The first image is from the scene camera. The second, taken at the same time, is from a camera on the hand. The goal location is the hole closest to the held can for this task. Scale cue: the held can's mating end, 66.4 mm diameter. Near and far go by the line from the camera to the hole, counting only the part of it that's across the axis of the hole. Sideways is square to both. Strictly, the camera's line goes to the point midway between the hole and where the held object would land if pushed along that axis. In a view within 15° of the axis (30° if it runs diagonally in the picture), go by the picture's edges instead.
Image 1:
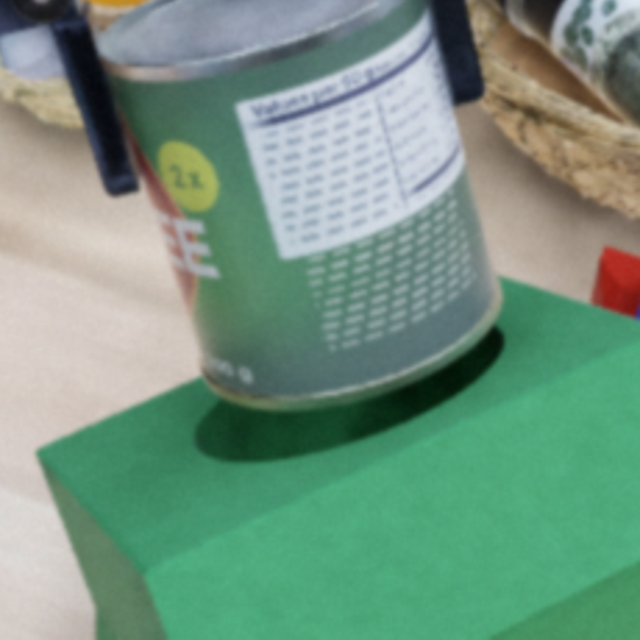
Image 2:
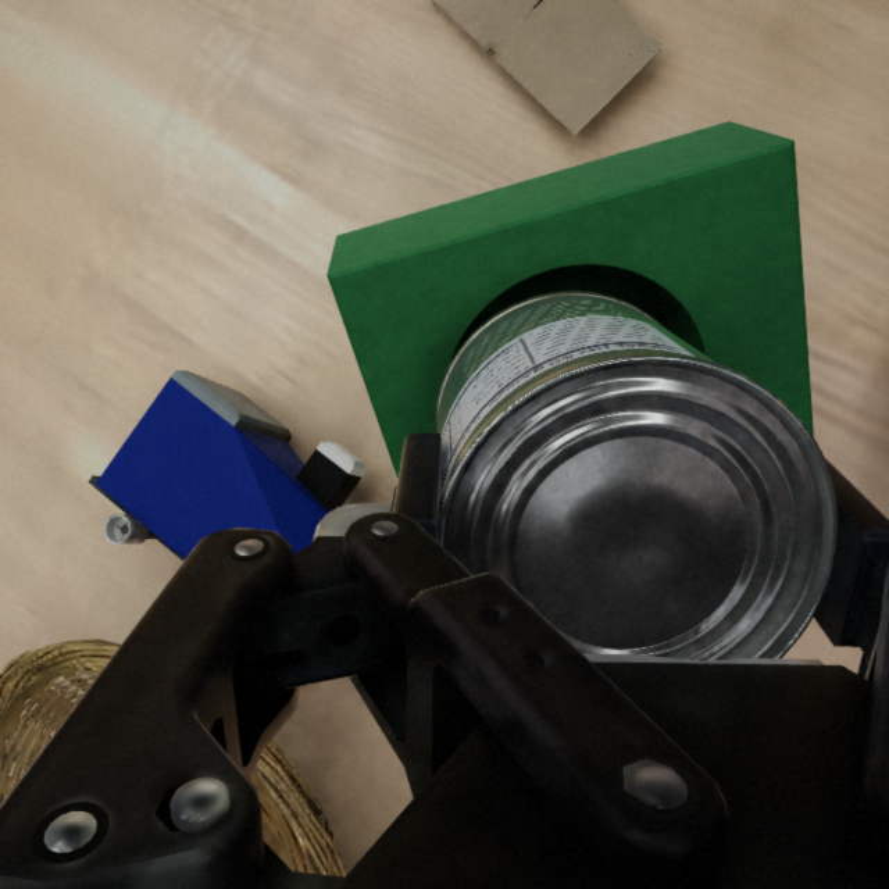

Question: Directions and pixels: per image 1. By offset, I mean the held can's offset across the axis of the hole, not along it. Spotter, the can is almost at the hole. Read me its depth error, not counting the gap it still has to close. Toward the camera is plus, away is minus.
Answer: -2.9 mm
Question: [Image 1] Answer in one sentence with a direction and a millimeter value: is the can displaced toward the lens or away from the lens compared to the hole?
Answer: It is displaced 2.9 mm away from the lens.
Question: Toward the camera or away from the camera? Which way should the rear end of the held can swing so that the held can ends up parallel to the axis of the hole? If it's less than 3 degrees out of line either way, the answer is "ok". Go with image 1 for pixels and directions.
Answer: away
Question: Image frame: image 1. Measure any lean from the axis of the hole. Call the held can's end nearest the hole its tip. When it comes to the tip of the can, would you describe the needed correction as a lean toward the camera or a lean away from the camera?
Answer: Toward
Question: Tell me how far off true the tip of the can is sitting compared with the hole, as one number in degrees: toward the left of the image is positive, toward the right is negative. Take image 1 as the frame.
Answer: 3°
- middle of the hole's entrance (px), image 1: (348, 385)
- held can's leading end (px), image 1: (351, 329)
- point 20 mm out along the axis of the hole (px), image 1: (318, 300)
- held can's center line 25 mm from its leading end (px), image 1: (321, 225)
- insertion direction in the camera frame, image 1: [0.32, 0.93, 0.18]
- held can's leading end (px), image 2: (566, 422)
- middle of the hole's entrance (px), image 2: (576, 394)
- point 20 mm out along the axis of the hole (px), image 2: (593, 428)
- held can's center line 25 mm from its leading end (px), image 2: (583, 455)
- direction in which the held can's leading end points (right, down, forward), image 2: [-0.01, -0.32, 0.95]
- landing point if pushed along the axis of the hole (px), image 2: (558, 405)
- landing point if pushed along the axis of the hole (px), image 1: (366, 374)
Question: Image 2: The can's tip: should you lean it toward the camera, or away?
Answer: toward
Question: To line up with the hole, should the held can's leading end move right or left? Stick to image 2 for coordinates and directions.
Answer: right
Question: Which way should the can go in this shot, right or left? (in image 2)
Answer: It should go right.
